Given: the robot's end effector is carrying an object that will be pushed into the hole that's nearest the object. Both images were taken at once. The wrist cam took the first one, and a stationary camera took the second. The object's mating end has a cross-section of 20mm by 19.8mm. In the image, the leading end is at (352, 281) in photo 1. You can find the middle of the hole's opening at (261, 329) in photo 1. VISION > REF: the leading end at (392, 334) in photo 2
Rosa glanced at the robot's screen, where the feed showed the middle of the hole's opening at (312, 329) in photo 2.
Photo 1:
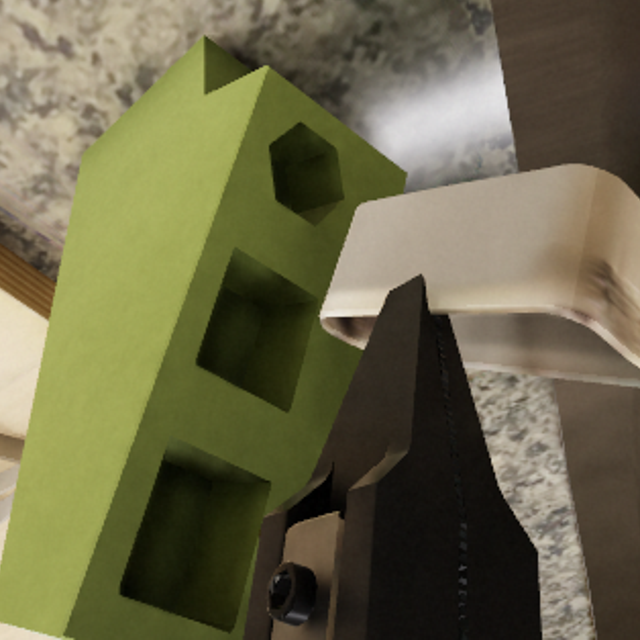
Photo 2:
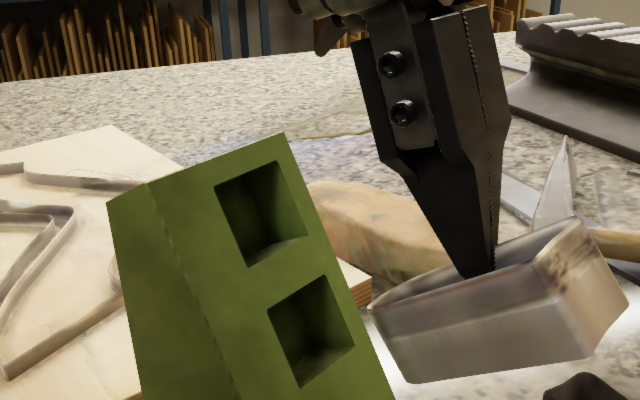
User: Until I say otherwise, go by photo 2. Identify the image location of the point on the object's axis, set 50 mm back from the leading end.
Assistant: (562, 285)
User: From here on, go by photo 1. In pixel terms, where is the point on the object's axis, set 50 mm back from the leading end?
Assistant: (599, 277)
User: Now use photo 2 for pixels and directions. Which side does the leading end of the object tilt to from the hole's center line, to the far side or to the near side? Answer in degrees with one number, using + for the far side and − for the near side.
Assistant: 2.8
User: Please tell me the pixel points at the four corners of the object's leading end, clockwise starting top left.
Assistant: (361, 308), (384, 291), (422, 359), (401, 378)
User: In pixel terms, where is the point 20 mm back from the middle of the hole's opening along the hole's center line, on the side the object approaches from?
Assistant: (362, 324)
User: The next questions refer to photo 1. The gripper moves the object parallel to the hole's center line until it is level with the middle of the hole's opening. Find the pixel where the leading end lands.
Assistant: (258, 301)
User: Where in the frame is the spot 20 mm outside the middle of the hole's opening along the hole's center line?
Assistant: (332, 316)
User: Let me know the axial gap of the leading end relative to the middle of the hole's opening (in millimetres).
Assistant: 26 mm
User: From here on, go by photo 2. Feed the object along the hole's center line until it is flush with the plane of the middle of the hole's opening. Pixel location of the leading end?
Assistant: (325, 338)
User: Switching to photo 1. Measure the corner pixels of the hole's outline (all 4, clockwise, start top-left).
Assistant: (234, 245), (319, 299), (289, 414), (194, 364)
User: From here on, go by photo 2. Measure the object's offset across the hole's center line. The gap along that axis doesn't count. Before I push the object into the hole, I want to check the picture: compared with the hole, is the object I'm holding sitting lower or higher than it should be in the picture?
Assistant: lower
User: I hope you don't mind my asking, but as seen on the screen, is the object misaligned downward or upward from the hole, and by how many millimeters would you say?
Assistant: Downward, 3 mm
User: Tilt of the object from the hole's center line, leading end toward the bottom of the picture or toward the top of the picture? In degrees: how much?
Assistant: down, 8.4°
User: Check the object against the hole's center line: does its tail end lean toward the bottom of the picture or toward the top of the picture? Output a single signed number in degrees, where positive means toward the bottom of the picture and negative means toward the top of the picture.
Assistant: -8.4
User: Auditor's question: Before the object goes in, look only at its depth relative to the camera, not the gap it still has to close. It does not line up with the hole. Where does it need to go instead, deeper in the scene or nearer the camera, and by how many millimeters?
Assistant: Nearer the camera, 4 mm
